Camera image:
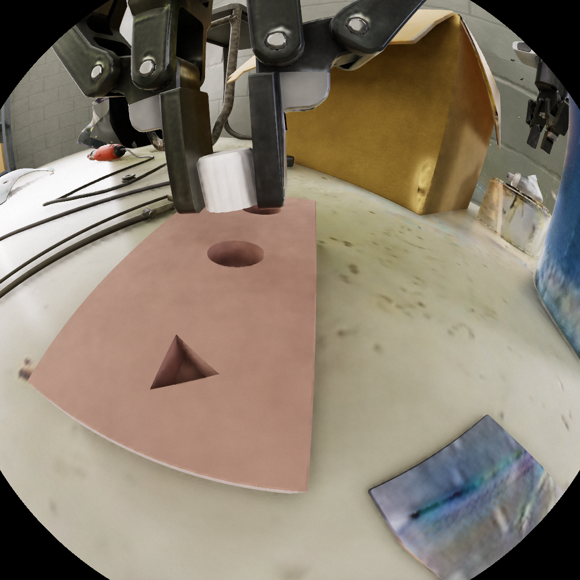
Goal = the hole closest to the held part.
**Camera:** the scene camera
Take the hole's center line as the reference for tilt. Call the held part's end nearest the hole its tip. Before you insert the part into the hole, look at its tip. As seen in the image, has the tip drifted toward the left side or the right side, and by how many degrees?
The right side, 12 degrees
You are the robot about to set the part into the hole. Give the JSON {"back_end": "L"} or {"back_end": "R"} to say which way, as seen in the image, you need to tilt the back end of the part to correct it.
{"back_end": "R"}
